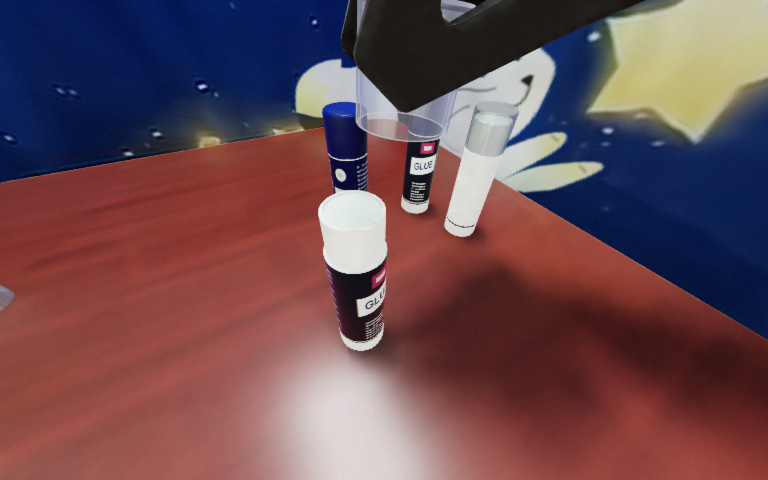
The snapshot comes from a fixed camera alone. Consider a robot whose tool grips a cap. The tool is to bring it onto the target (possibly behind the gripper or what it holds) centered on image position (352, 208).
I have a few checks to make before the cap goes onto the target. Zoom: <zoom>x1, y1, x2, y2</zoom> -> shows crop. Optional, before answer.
<zoom>280, 50, 500, 270</zoom>
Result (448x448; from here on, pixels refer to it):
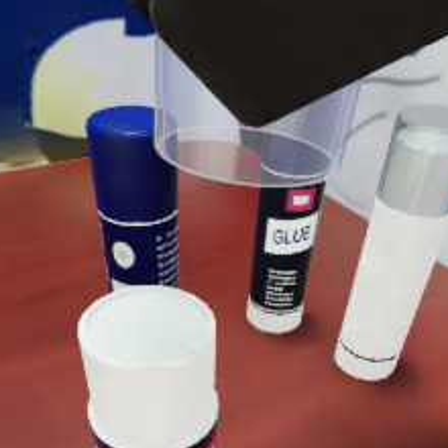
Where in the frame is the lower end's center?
[247, 152]
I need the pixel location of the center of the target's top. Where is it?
[147, 322]
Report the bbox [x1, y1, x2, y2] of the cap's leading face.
[153, 125, 339, 187]
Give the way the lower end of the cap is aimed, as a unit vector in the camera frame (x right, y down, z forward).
[-0.09, 0.74, 0.66]
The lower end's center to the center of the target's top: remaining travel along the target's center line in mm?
25.3 mm
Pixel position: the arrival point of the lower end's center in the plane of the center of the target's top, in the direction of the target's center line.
[236, 306]
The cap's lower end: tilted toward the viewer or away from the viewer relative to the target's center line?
Toward
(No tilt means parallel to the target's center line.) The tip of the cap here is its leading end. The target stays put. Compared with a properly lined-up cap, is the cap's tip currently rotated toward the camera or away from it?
The tip is rotated 3° toward the camera.
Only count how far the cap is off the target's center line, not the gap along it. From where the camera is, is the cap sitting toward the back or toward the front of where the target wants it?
back
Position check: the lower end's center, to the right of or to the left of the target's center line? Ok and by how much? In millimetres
Right, 14.8 mm
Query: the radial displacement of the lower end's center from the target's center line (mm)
15.4 mm
